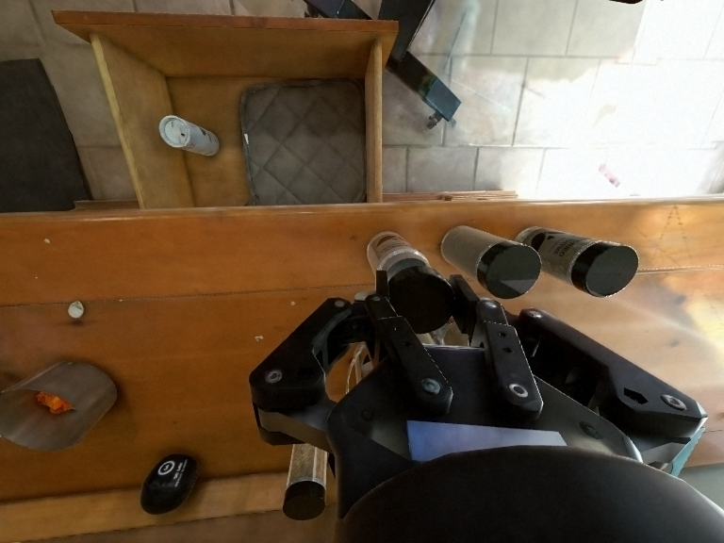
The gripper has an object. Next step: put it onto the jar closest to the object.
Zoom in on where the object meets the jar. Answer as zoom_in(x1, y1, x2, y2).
zoom_in(350, 230, 480, 360)
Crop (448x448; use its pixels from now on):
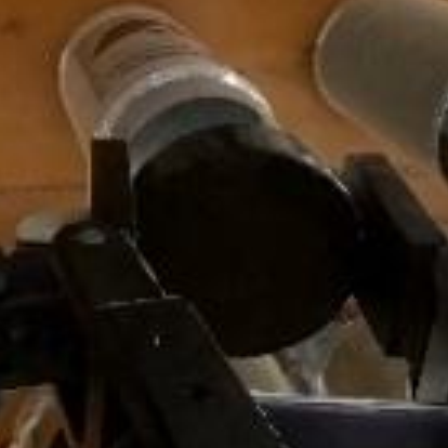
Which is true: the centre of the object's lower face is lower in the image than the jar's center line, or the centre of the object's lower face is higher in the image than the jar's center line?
Lower
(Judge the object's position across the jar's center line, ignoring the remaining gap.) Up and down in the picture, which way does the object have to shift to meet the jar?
Up
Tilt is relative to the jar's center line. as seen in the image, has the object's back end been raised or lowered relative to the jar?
it's been lowered.
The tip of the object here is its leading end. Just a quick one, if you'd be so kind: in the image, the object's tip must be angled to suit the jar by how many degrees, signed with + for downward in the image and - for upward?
+3.9°
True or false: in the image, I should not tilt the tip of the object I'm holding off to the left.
False
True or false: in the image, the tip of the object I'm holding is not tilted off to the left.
True
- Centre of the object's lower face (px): (231, 227)
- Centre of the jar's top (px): (202, 180)
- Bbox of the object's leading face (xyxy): [116, 122, 347, 321]
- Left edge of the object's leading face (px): (116, 224)
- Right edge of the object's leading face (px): (346, 231)
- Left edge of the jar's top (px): (109, 184)
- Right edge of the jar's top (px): (294, 177)
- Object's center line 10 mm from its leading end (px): (239, 254)
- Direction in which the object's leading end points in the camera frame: [0.05, -0.40, 0.91]
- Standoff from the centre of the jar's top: 19 mm
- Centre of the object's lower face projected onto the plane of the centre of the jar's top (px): (204, 189)
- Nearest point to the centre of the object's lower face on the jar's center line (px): (229, 217)
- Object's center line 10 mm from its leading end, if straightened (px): (247, 251)
